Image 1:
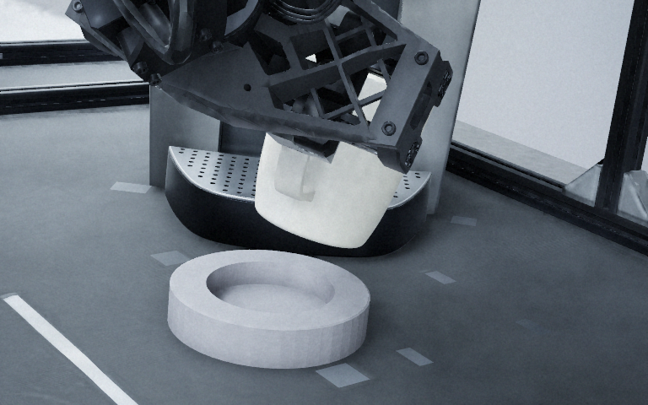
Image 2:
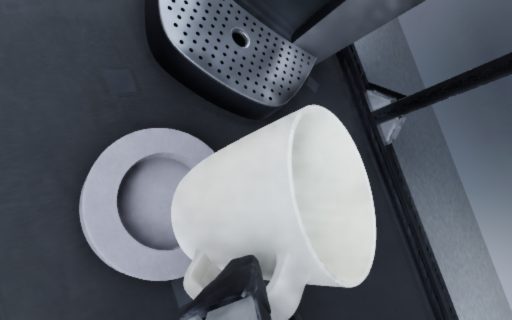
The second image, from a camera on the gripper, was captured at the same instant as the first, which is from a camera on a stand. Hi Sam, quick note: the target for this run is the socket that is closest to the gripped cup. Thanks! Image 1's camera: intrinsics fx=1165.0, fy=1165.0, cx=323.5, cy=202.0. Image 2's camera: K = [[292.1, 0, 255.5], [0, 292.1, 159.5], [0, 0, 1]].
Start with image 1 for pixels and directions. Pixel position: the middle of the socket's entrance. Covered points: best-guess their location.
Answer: [270, 286]

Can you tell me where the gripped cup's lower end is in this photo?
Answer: [308, 227]

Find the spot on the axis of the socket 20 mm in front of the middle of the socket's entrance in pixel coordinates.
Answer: [273, 251]

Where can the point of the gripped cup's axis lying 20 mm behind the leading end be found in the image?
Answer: [321, 191]

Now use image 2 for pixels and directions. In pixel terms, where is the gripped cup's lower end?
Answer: [211, 215]

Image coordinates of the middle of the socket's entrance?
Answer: [170, 199]

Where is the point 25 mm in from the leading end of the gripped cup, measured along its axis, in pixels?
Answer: [240, 209]

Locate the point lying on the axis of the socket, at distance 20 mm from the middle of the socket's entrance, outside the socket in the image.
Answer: [179, 195]

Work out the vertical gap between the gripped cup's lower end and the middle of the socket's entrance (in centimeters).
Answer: 3.9 cm

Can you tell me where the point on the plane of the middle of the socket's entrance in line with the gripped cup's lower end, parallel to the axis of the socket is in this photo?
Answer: [187, 220]

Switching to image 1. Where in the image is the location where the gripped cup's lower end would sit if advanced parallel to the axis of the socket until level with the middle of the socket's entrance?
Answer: [301, 296]

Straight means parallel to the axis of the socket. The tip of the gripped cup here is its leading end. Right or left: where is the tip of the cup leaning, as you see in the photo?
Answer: left

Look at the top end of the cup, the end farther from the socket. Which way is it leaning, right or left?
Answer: Right

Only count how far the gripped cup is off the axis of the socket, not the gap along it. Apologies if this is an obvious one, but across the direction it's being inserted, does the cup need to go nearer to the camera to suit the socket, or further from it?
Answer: further

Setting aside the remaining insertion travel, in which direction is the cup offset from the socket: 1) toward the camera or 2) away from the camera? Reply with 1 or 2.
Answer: 1

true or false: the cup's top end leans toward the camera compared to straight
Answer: false

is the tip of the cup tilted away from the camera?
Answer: no

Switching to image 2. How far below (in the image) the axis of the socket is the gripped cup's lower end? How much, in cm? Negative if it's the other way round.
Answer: 1.8

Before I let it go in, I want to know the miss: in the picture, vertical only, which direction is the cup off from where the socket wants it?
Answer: Down
